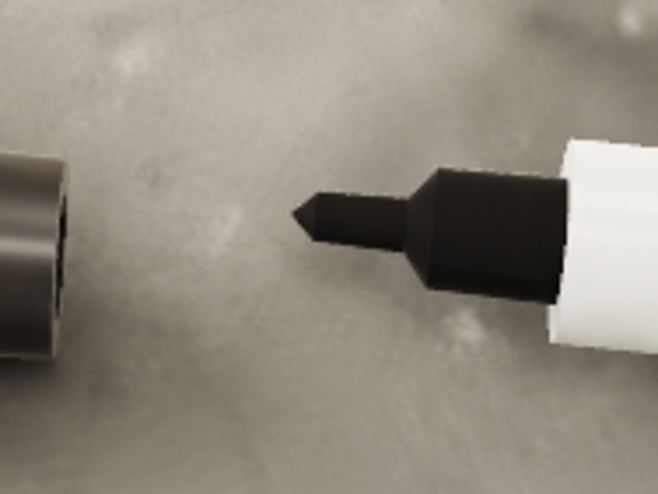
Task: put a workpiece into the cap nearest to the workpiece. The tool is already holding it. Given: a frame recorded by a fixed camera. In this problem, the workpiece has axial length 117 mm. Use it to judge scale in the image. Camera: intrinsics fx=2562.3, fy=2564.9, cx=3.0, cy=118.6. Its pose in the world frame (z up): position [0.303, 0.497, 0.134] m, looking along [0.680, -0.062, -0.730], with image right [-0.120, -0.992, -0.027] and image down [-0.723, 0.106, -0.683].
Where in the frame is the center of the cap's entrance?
(60, 257)

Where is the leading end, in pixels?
(289, 213)

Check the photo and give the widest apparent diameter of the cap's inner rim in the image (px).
133

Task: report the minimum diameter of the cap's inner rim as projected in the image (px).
7

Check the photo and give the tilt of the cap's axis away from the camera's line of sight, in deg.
87

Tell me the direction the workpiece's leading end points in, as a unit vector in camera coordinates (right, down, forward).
[-0.99, -0.10, 0.13]

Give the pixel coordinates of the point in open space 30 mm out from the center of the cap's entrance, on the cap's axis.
(437, 283)

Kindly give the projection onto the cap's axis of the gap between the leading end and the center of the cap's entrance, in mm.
18.0

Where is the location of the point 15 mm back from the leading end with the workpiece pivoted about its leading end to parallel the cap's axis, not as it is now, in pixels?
(482, 226)

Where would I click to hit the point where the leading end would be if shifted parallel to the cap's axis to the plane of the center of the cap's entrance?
(61, 198)

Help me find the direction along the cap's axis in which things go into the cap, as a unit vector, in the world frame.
[0.22, 0.98, 0.01]

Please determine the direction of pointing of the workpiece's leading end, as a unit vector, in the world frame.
[0.28, 0.96, -0.01]

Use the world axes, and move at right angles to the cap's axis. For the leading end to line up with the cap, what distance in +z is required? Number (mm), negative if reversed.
-5.5

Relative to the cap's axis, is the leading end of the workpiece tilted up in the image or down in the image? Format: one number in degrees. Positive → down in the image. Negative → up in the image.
-2

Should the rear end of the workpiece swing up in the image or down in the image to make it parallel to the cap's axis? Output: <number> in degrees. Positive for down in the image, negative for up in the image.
-2

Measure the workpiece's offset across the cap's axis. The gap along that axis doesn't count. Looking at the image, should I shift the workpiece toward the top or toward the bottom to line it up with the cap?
Shift it toward the bottom of the image.

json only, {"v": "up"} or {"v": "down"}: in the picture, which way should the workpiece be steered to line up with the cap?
{"v": "down"}

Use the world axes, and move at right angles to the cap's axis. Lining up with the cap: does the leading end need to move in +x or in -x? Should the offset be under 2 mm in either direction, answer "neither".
neither

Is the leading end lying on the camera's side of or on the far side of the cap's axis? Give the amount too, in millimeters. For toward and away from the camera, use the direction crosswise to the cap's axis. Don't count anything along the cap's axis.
Hard to tell from this view: probably between 13.0 mm to the camera's side and 8.0 mm to the far side. A closer look or another angle would help.

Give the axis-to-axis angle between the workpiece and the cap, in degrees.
4
